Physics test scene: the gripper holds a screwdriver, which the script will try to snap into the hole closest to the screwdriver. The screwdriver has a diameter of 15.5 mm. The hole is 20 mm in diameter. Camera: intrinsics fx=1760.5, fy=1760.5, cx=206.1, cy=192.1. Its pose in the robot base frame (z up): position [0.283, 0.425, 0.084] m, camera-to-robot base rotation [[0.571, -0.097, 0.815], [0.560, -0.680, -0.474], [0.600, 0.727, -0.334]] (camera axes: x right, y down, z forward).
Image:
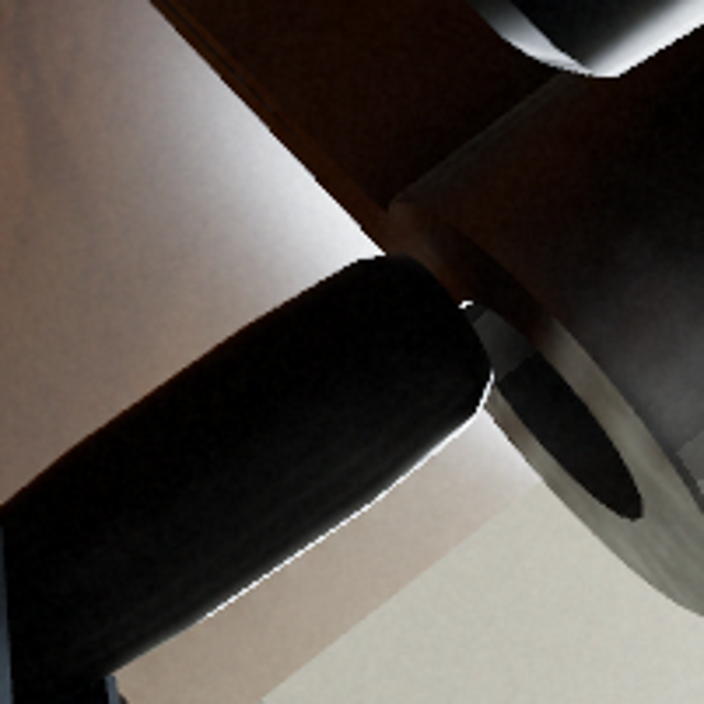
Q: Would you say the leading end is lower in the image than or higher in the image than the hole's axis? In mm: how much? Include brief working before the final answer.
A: Leading end at [457, 310], hole at [548, 410]
Gap along the axis ≈ 1.2 mm
Pushed straight in, it lands at [470, 300]
Its miss has a component of 135.0 px up in the image
Scale that way ≈ 13.8 px/mm
Offset = 135.0 / 13.8 = 9.8 mm
Final answer: higher, 9.8 mm

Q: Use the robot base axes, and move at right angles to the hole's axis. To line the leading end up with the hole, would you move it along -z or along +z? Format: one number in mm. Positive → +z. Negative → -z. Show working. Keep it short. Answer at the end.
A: Move down in the image ≈ 9.8 mm, along [0.13, -0.10, 0.99]
Move farther from the camera ≈ 2.7 mm, along [0.77, -0.62, -0.16]
z: 9.8 × 0.99 + 2.7 × -0.16 = 9.3 mm
Final answer: 9.3

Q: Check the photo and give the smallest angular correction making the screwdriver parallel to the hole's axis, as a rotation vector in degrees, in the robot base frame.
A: [-2, 2, 2]

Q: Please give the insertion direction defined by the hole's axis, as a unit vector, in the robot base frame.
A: [0.63, 0.78, 0.00]

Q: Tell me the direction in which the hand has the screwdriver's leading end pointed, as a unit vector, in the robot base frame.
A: [0.66, 0.75, 0.04]

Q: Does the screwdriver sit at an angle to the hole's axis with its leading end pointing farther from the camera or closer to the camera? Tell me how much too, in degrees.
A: farther, 2 degrees

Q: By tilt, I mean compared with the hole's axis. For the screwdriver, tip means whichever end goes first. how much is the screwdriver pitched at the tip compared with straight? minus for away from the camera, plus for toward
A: -2°

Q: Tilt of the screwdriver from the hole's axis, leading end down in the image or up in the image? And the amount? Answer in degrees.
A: down, 3 degrees
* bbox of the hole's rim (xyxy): [459, 302, 643, 520]
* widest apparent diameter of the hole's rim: 279 px
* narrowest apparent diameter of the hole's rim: 61 px
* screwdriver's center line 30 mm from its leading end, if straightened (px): [129, 564]
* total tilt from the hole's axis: 3 degrees
